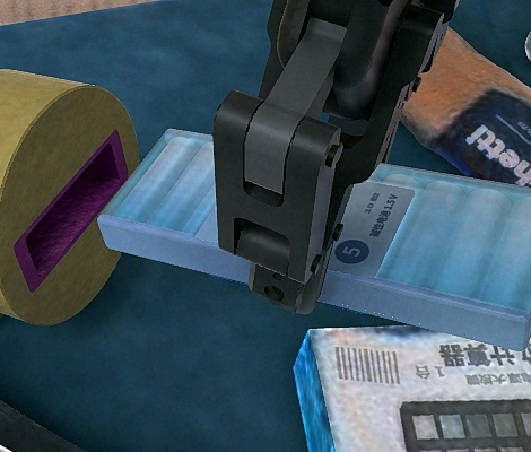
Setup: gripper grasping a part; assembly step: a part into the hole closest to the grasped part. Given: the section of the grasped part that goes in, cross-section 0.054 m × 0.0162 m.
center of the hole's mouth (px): [76, 207]
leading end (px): [136, 185]
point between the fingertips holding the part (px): [319, 226]
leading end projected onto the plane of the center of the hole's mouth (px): [87, 173]

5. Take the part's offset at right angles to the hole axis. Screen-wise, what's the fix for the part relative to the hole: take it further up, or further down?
Take it further down on the screen.

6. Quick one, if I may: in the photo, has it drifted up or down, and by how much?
Up, 13.9 mm

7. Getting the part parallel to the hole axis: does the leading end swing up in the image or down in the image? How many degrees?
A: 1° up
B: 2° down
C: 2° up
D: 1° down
C

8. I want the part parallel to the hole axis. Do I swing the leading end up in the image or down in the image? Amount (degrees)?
2° up

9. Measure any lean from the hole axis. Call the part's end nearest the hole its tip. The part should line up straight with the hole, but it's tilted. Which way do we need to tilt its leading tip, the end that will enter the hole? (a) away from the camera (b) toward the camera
b

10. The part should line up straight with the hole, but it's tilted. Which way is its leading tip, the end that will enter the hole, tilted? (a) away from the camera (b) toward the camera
a

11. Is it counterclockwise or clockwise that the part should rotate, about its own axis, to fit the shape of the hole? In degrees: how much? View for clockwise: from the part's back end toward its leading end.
1° clockwise
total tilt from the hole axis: 3°
